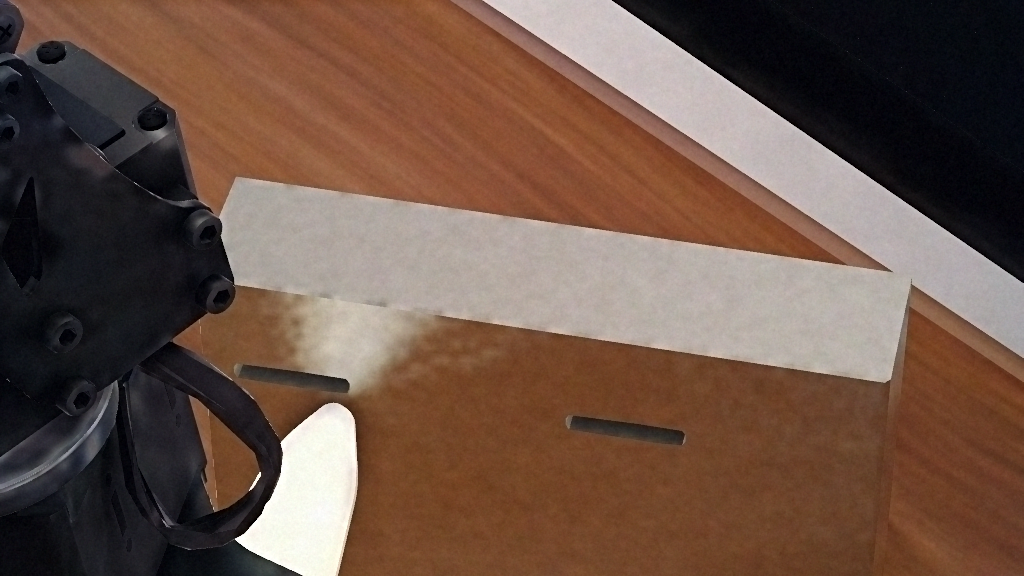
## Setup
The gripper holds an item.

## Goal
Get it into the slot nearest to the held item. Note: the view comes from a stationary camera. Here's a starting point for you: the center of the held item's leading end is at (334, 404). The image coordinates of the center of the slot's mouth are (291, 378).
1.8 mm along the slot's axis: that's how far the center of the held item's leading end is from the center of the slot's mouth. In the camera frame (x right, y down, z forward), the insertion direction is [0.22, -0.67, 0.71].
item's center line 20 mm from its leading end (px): (303, 484)
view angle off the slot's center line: 48°
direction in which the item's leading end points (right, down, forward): [0.23, -0.67, 0.71]
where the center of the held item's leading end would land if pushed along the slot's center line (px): (337, 396)
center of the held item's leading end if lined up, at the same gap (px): (289, 385)

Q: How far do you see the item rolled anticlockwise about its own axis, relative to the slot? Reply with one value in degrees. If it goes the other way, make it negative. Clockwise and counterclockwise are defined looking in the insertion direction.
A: +21

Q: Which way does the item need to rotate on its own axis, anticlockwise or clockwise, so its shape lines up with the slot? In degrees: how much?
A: 21° clockwise

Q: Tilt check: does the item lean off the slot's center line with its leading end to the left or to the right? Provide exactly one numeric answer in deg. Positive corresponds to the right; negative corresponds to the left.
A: +1
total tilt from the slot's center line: 1°
